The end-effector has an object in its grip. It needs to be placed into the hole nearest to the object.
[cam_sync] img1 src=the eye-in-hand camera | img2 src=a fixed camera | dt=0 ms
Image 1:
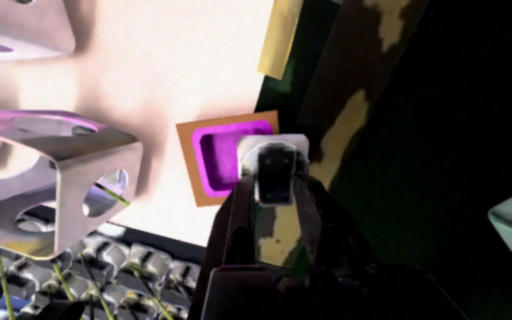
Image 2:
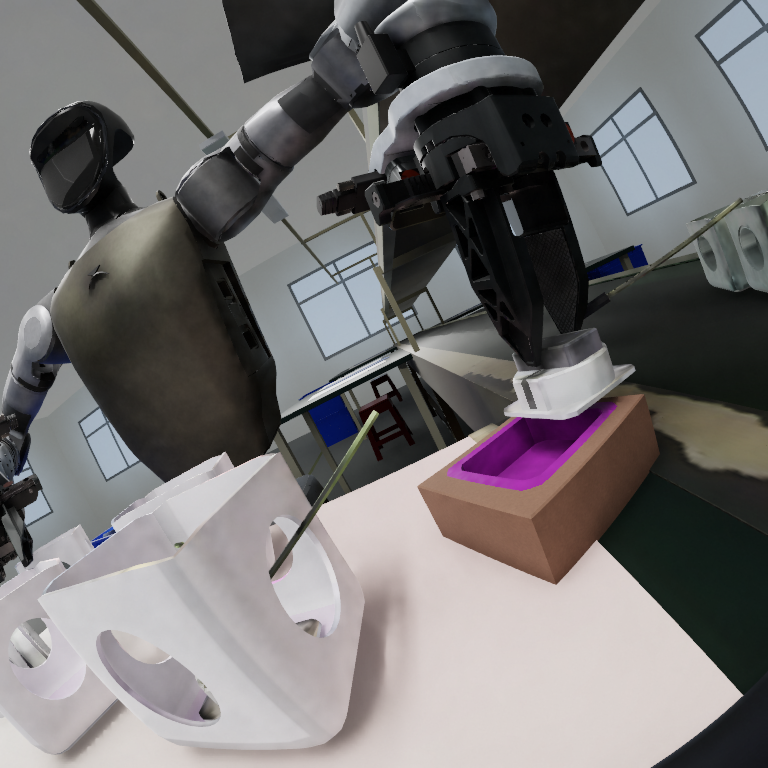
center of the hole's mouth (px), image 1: [236, 161]
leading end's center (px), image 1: [272, 165]
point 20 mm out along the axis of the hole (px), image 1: [231, 170]
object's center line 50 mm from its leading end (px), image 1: [282, 200]
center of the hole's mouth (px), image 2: [530, 440]
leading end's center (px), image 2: [570, 395]
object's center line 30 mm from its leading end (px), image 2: [549, 332]
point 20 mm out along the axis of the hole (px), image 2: [513, 398]
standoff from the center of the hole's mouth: 6.3 mm
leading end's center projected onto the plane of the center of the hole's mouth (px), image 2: [575, 407]
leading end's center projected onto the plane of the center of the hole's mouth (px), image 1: [271, 163]
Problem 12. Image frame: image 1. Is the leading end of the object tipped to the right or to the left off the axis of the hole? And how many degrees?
left, 3.3 deg
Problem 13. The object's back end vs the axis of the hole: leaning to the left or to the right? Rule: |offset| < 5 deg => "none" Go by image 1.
none
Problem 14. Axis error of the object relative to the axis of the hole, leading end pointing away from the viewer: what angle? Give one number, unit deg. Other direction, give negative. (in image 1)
-0.2
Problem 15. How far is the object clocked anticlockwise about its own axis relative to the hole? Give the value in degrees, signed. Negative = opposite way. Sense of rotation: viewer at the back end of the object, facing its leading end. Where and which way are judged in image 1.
-6.2
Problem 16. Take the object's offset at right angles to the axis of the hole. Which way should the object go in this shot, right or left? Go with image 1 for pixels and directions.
It should go left.
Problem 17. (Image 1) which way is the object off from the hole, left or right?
right
